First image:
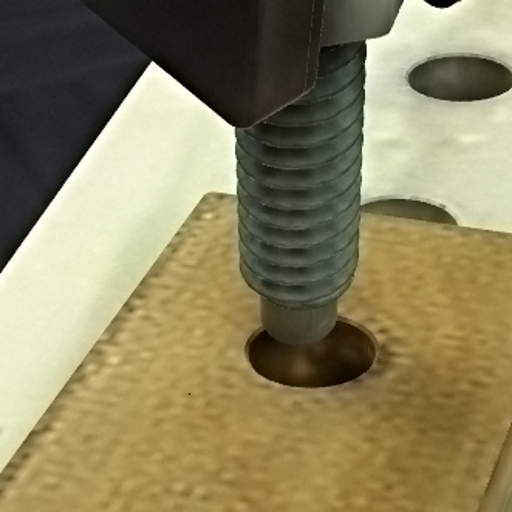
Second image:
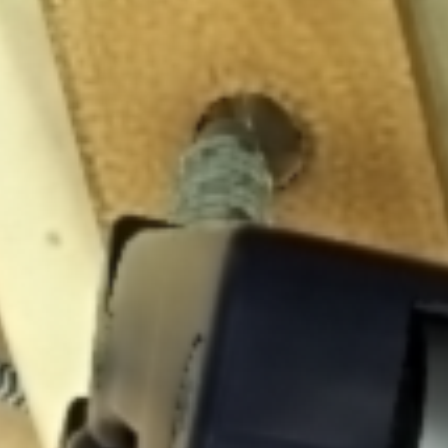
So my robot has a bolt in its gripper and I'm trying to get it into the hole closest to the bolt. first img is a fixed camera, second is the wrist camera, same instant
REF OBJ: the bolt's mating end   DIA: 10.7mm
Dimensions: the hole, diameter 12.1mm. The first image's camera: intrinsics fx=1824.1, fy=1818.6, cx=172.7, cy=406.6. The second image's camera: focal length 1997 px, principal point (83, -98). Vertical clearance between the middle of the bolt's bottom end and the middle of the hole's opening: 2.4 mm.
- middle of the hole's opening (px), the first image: (311, 349)
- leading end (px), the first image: (298, 318)
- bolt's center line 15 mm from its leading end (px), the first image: (298, 209)
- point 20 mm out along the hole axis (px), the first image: (309, 165)
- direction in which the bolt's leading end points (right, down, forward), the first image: [0.05, 0.61, 0.79]
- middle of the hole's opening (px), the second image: (248, 146)
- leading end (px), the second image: (227, 144)
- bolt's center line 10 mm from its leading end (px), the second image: (222, 190)
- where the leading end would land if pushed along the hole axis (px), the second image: (232, 138)
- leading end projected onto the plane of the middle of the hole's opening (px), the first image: (299, 339)
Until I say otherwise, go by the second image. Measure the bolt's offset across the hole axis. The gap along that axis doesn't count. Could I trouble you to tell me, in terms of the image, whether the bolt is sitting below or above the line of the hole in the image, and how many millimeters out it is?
Above, 0.8 mm
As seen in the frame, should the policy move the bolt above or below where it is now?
Below
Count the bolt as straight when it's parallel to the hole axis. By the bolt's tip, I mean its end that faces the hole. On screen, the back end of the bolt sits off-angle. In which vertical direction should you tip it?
Up
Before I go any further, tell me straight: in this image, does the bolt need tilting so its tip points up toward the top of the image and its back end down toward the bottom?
No
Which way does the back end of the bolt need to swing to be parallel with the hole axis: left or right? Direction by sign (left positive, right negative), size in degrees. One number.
9
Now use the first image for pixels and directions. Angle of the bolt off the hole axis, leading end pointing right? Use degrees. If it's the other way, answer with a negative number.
-1
